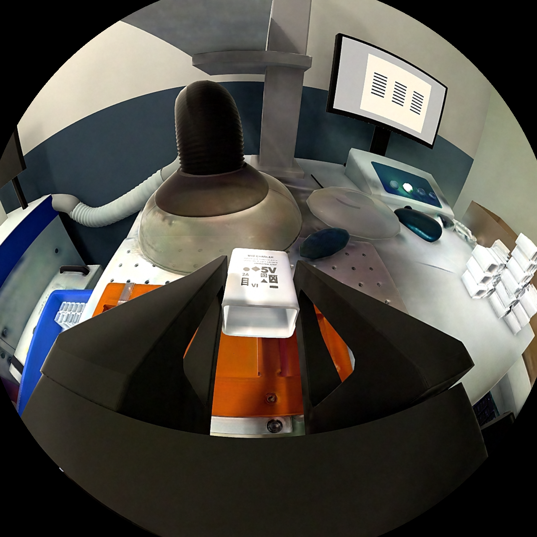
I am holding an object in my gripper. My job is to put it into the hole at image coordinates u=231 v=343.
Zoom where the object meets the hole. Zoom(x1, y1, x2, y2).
zoom(170, 260, 360, 450)
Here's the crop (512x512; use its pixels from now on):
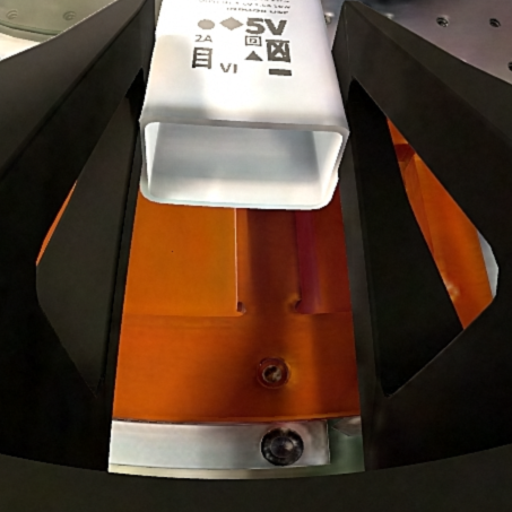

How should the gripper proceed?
Tilt the object's rear end 4° to the left and 9° nearer to the camera, pivoting on its bottom. Move the object 17.9 mm to the left and 9.7 mm nearer to the camera. Then push it straight in.

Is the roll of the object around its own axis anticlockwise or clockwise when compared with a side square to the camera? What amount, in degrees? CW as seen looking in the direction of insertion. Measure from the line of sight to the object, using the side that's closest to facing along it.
4° anticlockwise

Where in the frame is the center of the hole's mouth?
[165, 224]

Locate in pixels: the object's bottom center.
[235, 117]

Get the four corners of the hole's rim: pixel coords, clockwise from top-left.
[101, 142], [240, 146], [245, 317], [80, 310]

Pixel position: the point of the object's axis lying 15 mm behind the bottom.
[241, 63]

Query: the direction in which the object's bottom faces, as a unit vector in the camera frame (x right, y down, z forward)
[-0.11, 0.80, 0.59]

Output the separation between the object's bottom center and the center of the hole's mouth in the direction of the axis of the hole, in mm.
32.4

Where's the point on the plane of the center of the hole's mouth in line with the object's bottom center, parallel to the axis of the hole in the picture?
[232, 186]

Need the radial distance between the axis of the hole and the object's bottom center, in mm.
20.3
